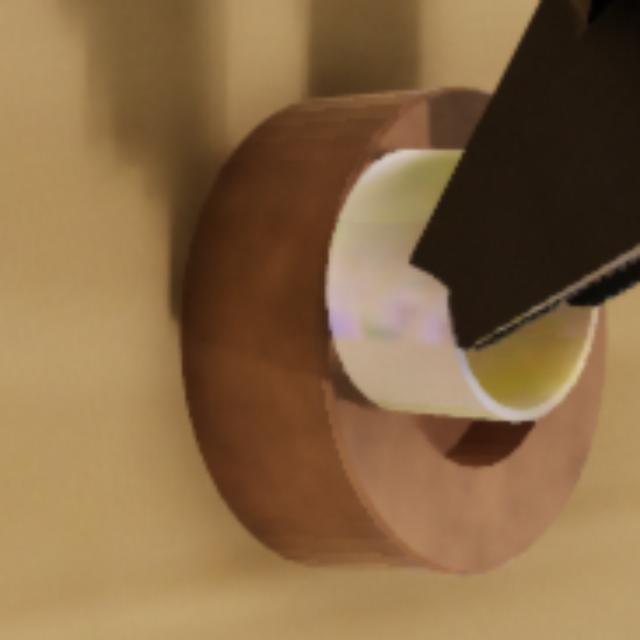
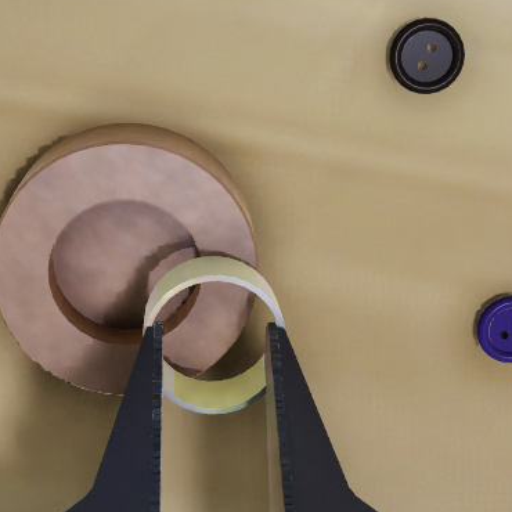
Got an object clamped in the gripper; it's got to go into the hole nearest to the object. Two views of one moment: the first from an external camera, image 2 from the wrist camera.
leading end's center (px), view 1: (408, 279)
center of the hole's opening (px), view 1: (478, 326)
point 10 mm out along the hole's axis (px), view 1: (582, 324)
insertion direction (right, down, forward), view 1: [-0.81, 0.12, 0.57]
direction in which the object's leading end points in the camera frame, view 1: [-0.81, 0.05, 0.58]
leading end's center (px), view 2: (212, 322)
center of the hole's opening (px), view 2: (125, 273)
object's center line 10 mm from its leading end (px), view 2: (214, 343)
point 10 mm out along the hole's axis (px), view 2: (121, 296)
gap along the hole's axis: 3.4 mm
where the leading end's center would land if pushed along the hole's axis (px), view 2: (211, 313)
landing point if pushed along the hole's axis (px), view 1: (373, 280)
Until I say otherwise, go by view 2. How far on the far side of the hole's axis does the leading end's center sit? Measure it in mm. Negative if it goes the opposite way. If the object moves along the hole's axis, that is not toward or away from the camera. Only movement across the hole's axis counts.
5.7
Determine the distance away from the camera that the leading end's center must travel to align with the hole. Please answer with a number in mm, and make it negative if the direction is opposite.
-5.7
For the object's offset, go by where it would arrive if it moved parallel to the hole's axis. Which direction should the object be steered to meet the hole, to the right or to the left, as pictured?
It should be steered to the left.
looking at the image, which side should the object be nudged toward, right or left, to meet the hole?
left
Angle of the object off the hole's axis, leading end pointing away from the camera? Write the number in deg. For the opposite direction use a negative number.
3.8
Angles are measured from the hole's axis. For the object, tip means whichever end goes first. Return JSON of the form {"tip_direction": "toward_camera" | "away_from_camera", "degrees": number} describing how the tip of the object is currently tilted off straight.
{"tip_direction": "away_from_camera", "degrees": 3.8}
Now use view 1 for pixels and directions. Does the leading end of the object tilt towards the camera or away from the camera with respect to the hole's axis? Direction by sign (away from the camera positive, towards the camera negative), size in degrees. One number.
0.0
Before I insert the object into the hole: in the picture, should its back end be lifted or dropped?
Lifted
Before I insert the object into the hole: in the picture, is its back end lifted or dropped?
Dropped
